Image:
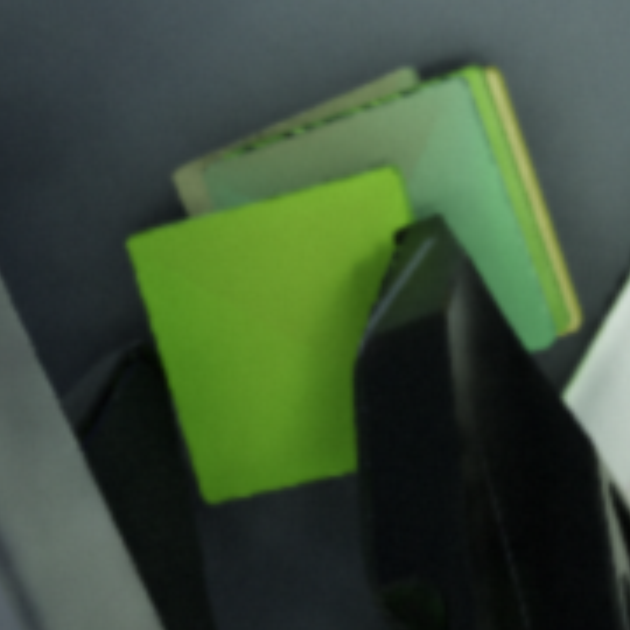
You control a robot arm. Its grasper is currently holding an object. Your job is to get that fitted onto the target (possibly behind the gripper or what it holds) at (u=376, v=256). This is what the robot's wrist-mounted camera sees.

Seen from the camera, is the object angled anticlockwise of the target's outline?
No
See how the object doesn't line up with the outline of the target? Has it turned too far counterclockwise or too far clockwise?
clockwise
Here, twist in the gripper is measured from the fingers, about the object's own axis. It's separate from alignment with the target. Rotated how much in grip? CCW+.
-6°
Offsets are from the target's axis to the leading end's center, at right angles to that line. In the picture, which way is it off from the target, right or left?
left
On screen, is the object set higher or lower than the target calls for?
lower
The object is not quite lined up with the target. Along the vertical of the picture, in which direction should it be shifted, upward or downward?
Upward
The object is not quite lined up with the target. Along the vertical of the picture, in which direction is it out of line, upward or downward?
Downward
